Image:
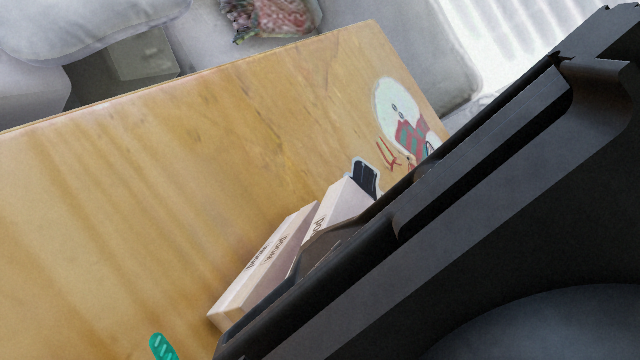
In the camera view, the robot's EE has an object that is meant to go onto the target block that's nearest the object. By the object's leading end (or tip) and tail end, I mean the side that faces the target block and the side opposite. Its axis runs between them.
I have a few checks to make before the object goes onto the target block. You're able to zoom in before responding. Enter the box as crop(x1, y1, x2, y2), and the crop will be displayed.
crop(120, 70, 410, 360)
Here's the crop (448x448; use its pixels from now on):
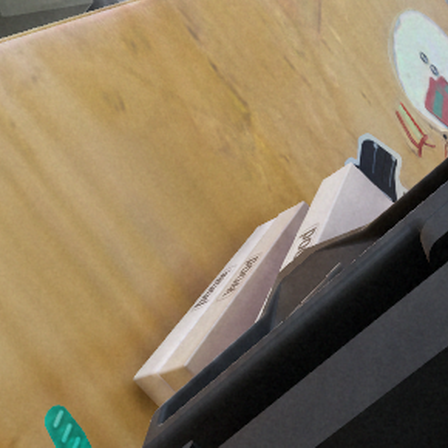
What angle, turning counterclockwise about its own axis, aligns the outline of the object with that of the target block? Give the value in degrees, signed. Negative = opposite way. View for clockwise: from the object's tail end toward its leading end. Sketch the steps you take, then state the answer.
Across its leading end, its midline runs from [283, 260] to [342, 312]
Matched to the target block, that would run from [285, 257] to [340, 315]
So it's rolled about 7° counterclockwise
Answer: -7
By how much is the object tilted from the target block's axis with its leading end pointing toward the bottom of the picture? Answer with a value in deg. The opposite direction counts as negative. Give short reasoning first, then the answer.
Leading end at [313, 286]
10 mm back along its center line: [335, 275]
If it were straight, that would be at [336, 278]
The difference has a component of 2.3 px toward the top of the picture
At about 3.59 px/mm, that's 2.3 / 3.59 = 0.6 mm
Its tail end leans asin(0.6 / 10) = 3° that way, so its leading end points toward the bottom of the picture
Answer: 3
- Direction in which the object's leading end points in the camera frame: [-0.64, 0.44, 0.63]
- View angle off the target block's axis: 41 degrees
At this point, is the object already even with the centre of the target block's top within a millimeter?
No
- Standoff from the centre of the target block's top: 16.2 mm
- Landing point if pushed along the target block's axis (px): [278, 299]
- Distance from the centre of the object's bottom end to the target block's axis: 0.4 mm
